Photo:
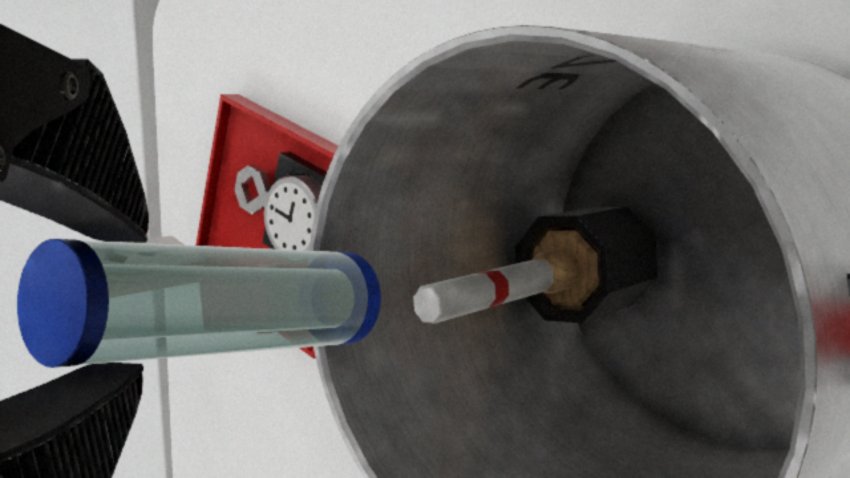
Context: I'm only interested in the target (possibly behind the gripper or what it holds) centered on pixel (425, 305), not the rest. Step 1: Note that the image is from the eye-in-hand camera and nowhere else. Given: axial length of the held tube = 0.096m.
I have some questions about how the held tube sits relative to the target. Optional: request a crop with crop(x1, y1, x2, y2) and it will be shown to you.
crop(190, 170, 490, 470)
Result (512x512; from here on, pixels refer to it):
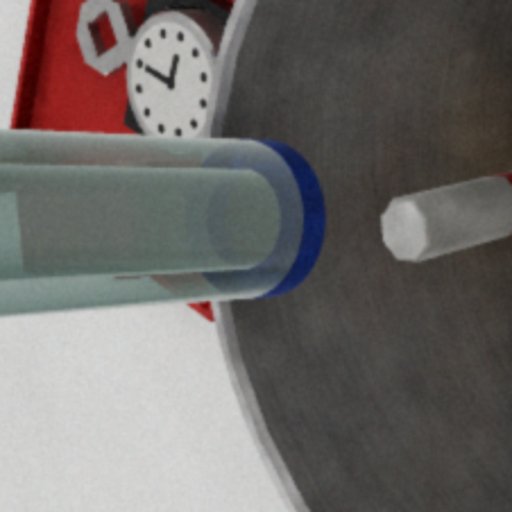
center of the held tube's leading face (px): (265, 218)
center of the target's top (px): (402, 231)
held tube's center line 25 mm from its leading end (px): (164, 220)
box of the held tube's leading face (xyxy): [208, 140, 326, 297]
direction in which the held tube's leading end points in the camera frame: [0.60, 0.04, 0.80]
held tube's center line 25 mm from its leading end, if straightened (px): (157, 243)
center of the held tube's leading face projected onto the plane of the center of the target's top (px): (374, 193)

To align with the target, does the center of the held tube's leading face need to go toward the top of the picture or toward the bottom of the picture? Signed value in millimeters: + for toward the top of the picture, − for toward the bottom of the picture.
-8.2

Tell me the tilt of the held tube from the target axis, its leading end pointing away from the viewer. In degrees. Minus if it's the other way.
+6

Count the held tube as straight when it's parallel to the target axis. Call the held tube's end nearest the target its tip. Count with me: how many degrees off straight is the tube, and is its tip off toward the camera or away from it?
6 degrees, away from the camera.

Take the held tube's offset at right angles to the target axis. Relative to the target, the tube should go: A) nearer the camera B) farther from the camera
A

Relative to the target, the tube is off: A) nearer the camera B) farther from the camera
B
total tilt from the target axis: 10°
